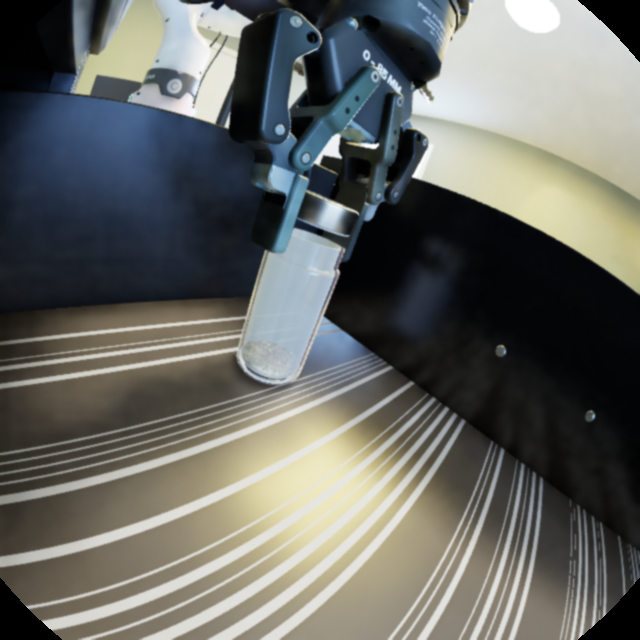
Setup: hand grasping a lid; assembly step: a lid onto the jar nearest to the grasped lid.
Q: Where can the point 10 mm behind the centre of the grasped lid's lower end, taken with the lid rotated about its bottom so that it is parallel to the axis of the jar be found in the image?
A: [317, 202]
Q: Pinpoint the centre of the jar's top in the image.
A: [304, 257]
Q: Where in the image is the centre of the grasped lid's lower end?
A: [311, 219]
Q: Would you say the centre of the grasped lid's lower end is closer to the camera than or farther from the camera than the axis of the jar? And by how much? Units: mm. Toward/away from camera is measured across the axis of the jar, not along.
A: Hard to tell from this view: somewhere between 8.0 mm closer and 4.0 mm farther. I'd look again from closer, or from another side.
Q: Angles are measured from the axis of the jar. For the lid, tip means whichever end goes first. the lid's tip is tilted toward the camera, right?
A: no
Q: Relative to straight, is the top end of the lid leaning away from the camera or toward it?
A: It leans 2 degrees toward the camera.
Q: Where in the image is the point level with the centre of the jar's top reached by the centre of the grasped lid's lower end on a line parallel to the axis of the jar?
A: [298, 255]
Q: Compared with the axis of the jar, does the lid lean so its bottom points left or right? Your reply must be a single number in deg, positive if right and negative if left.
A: -3
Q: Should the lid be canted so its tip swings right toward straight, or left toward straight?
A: Right
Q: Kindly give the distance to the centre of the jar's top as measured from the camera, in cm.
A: 15.9 cm
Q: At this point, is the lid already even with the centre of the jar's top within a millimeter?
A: no
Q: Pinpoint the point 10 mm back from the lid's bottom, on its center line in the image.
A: [318, 202]
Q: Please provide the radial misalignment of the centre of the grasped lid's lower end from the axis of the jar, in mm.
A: 3.4 mm
